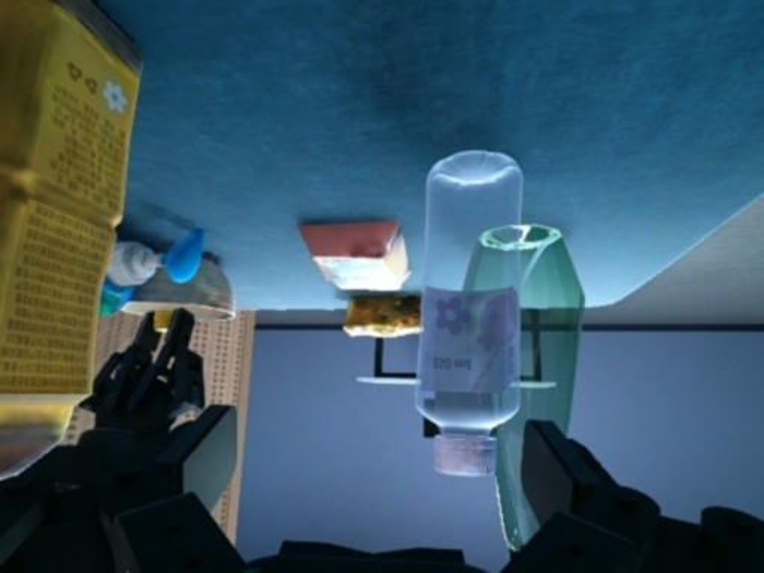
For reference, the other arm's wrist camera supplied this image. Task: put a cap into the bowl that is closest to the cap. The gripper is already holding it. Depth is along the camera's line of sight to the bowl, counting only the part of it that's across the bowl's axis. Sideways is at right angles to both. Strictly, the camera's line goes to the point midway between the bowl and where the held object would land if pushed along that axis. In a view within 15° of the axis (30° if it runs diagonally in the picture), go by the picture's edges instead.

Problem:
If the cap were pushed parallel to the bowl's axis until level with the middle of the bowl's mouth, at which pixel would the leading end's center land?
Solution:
x=172, y=311
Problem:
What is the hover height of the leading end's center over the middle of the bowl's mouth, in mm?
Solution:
1
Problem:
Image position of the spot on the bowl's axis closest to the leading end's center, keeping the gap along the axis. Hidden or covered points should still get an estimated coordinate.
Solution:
x=176, y=313
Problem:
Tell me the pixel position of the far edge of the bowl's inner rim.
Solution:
x=175, y=319
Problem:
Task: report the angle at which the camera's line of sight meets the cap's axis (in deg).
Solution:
79
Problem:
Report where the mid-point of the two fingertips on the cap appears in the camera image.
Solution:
x=169, y=318
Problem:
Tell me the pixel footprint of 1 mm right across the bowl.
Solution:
1.0
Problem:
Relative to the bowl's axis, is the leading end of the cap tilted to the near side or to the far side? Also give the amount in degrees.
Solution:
3° to the far side
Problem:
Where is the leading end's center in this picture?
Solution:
x=171, y=312
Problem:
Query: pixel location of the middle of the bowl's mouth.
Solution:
x=176, y=312
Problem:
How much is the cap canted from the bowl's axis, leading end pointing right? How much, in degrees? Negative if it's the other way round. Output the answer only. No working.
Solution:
-3
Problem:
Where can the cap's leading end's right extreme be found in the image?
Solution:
x=188, y=313
